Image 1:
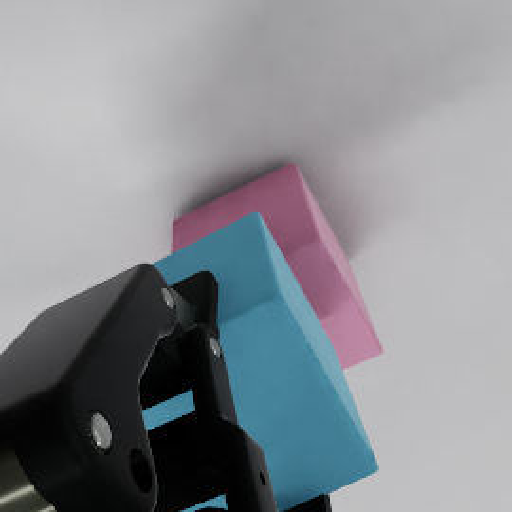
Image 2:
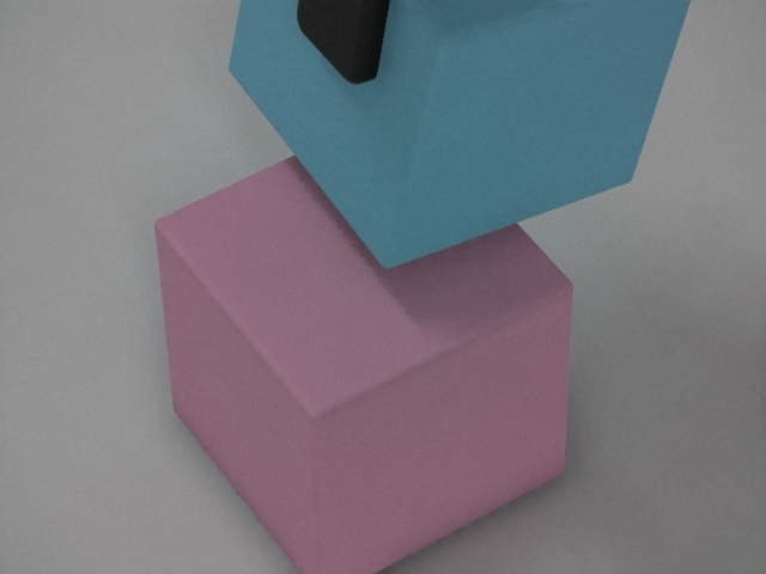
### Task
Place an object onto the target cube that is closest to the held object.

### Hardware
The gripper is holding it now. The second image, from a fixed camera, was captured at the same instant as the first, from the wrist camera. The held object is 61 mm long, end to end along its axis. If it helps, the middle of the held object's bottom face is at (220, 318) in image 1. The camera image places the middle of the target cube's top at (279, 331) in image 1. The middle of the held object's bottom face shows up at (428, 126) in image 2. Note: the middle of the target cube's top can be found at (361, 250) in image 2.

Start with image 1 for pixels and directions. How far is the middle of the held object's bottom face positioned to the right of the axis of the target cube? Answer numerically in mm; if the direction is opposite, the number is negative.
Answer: -20

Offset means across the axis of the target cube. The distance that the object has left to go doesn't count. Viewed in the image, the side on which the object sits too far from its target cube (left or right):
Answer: Left

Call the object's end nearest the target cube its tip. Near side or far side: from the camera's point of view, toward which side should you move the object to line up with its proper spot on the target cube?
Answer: Far side

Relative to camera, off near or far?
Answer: Near

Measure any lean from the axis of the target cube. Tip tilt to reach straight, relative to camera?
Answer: 11° toward the camera.

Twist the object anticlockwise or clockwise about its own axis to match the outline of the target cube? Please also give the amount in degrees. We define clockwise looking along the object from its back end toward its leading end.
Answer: 0°

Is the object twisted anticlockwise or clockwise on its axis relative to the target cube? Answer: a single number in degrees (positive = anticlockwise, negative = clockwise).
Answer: 0
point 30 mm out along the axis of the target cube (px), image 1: (291, 392)
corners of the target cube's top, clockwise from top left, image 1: (167, 307), (320, 237), (385, 354), (243, 412)
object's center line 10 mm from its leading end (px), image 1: (221, 333)
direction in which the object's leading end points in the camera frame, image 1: [-0.01, -0.28, 0.96]
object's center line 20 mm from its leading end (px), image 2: (447, 54)
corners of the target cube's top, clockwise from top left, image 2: (149, 218), (406, 97), (578, 283), (312, 418)
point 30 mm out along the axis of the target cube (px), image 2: (358, 145)
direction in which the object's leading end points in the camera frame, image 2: [-0.17, 0.67, 0.72]
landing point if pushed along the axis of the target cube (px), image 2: (429, 162)
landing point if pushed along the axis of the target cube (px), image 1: (218, 300)

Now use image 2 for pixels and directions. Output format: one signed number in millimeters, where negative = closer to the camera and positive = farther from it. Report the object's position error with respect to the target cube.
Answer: 24

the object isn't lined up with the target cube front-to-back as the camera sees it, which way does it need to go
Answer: forward, toward the camera
